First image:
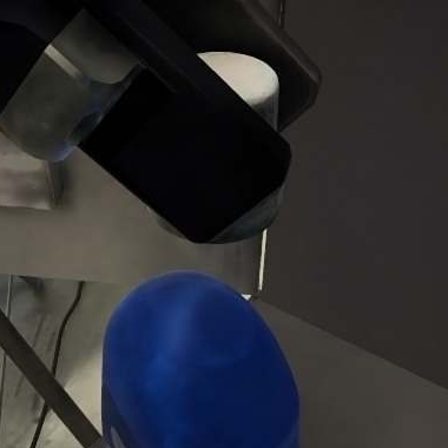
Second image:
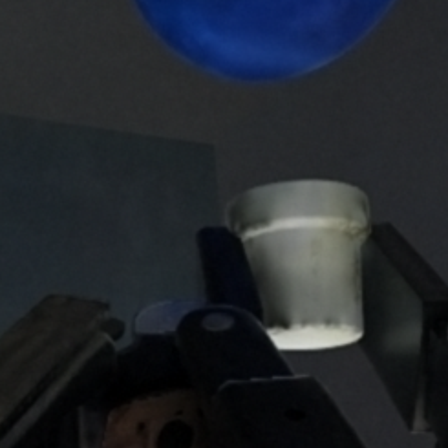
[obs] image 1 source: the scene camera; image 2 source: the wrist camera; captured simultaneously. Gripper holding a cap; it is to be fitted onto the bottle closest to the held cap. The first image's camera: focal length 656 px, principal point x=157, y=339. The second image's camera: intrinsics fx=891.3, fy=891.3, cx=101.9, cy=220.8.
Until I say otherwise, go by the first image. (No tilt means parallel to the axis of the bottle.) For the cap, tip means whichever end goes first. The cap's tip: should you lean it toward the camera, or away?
toward

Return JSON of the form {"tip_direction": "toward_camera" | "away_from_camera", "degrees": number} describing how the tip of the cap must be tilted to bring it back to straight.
{"tip_direction": "toward_camera", "degrees": 2}

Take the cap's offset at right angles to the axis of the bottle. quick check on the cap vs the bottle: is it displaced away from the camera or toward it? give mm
toward the camera, 2.5 mm

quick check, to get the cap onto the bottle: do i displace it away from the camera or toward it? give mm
away from the camera, 2.5 mm

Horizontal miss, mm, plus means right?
4.7 mm
